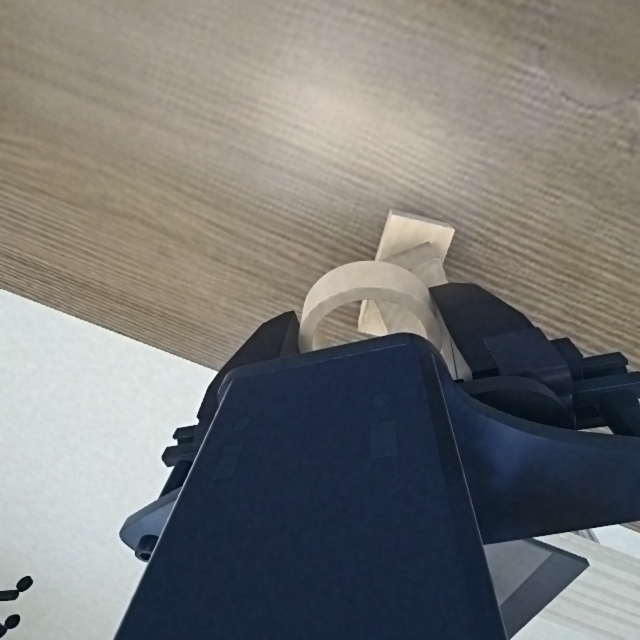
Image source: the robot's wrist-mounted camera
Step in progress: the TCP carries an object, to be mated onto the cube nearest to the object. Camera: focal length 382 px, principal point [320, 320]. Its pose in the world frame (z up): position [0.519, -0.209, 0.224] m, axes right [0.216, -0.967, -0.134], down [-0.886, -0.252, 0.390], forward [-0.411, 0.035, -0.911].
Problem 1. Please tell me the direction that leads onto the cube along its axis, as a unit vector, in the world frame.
[0.00, 0.00, -1.00]
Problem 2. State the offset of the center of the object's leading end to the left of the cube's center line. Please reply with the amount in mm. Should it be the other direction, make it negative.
+17.1
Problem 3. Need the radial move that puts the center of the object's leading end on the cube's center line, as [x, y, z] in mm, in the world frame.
[-1.8, -19.2, 0.0]
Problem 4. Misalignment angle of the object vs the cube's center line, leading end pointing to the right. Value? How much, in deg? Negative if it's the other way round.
-1
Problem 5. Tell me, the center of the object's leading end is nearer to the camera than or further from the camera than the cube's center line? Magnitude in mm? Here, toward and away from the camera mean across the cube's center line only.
nearer, 9.0 mm
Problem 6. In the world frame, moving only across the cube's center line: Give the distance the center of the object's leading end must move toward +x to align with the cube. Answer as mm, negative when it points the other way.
-1.8
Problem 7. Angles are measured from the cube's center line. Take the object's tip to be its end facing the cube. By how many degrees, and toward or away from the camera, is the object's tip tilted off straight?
14 degrees, toward the camera.
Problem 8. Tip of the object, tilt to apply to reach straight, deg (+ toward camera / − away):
-14°
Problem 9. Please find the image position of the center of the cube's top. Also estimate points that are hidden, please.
[414, 303]
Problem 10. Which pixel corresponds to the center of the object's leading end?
[367, 316]
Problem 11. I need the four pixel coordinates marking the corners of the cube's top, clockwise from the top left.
[366, 284], [440, 256], [462, 321], [391, 344]
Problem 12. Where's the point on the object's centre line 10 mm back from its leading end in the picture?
[368, 336]
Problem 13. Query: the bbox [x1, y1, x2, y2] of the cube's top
[366, 256, 462, 344]
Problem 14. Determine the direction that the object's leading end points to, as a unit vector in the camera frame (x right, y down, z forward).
[0.06, -0.59, 0.80]
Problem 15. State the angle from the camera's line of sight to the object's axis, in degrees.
36°
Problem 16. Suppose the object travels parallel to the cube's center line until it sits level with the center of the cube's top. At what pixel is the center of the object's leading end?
[369, 287]
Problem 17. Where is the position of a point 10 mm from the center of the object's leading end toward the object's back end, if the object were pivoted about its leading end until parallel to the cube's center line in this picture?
[366, 329]
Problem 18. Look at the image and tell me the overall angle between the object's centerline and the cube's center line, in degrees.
14°
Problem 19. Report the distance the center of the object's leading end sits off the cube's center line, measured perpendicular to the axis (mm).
19.3 mm
